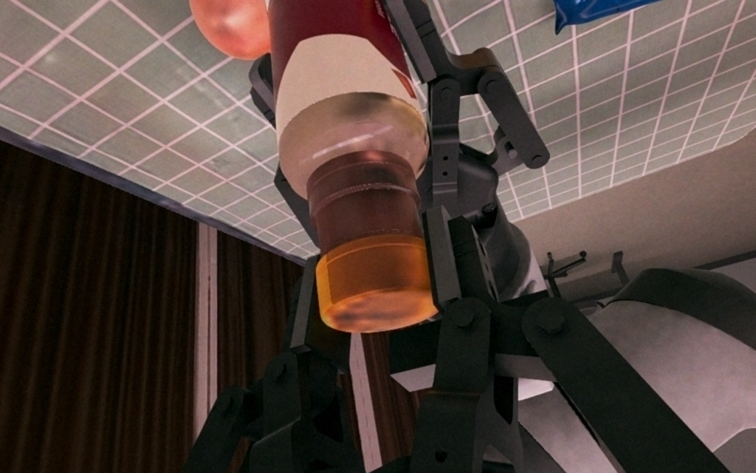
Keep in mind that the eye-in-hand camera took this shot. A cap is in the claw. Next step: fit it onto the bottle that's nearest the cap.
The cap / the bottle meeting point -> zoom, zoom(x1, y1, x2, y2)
zoom(280, 210, 480, 410)
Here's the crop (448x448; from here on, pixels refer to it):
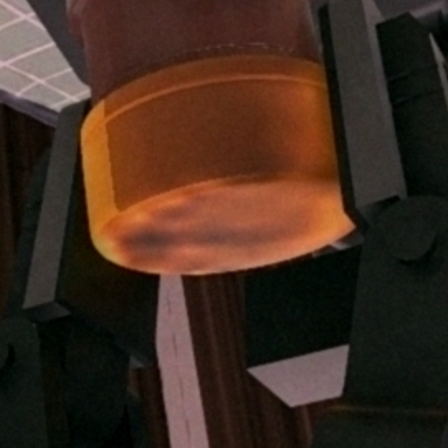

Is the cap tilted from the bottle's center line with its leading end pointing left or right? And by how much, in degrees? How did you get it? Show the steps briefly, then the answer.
Leading end at (218, 123)
10 mm back along its center line: (228, 187)
If it were straight, that would be at (231, 189)
The difference has a component of 2.4 px left
At about 7.14 px/mm, that's 2.4 / 7.14 = 0.3 mm
Its back end leans asin(0.3 / 10) = 2° that way, so its leading end points right
So: Right, 2 deg

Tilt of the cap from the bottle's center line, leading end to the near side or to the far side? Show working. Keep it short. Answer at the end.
Leading end at (218, 123)
10 mm back along its center line: (228, 187)
If it were straight, that would be at (231, 189)
The difference has a component of 1.5 px to the near side
At about 2.11 px/mm, that's 1.5 / 2.11 = 0.7 mm
Its back end leans asin(0.7 / 10) = 4° that way, so its leading end points to the far side
So: Far side
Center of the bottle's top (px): (210, 100)
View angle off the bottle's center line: 67 deg
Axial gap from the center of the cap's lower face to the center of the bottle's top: 3.8 mm
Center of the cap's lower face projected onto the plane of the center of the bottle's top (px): (214, 99)
